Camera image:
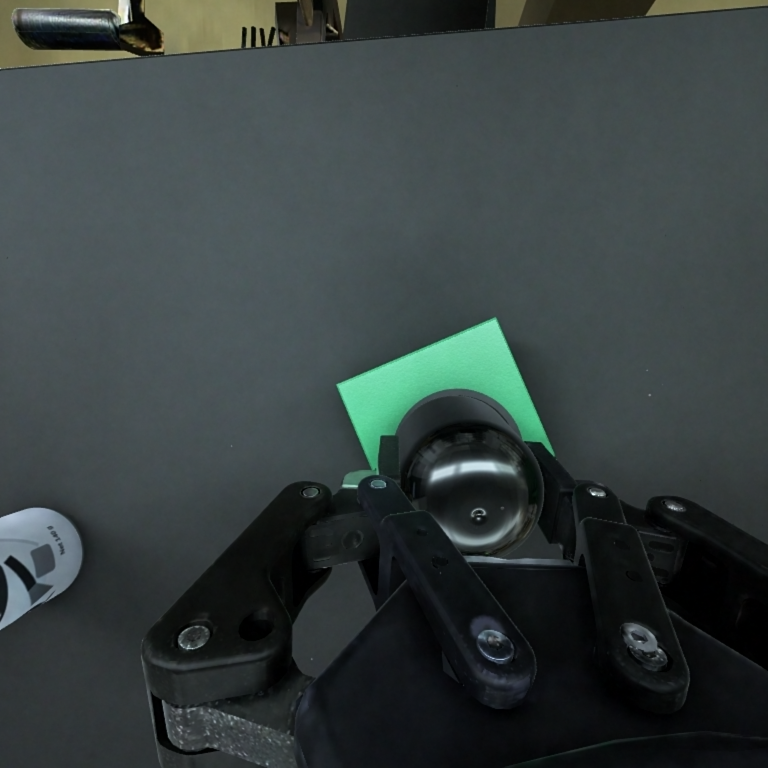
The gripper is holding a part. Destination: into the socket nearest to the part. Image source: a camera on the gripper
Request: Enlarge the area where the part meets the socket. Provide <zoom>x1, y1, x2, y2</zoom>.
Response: <zoom>370, 360, 590, 580</zoom>
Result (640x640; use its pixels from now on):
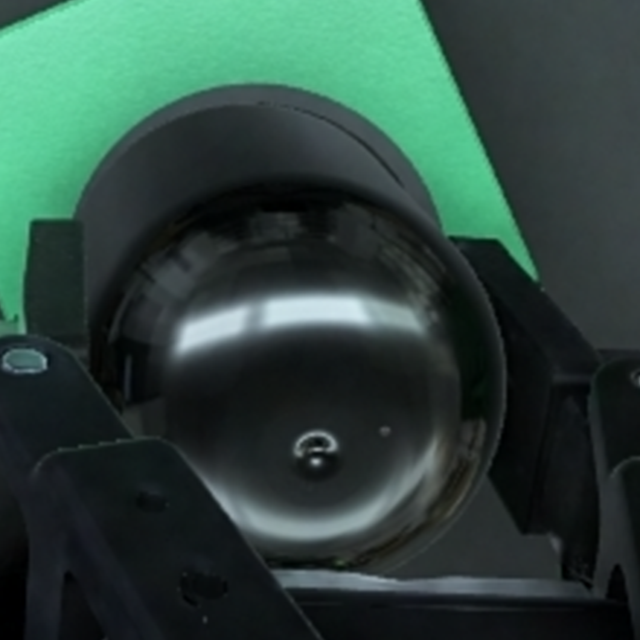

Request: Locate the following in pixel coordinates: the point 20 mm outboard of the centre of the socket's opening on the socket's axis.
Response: [276, 297]

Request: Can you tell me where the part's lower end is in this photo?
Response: [240, 271]

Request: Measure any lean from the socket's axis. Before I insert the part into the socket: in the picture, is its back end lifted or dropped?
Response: Dropped

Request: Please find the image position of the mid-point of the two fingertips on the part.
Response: [251, 281]

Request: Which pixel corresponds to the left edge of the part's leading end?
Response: [66, 272]

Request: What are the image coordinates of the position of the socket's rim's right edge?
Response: [428, 275]

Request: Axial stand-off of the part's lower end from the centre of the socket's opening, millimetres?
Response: Hard to tell when looking along the axis: probably 0 to 10 mm. A look from the side would help.

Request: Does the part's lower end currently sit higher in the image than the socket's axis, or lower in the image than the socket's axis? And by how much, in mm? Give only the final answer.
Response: Higher, 1.3 mm

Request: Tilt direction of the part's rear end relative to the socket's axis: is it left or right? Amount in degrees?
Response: Right, 1 degree

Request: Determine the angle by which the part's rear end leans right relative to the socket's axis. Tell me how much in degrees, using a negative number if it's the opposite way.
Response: 1

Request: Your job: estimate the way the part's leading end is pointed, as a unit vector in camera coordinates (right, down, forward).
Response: [0.01, -0.21, 0.98]

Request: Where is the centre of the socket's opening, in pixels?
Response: [255, 274]

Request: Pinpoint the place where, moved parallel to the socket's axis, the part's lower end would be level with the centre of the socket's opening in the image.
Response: [235, 265]

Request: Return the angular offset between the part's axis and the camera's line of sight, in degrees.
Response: 24 degrees
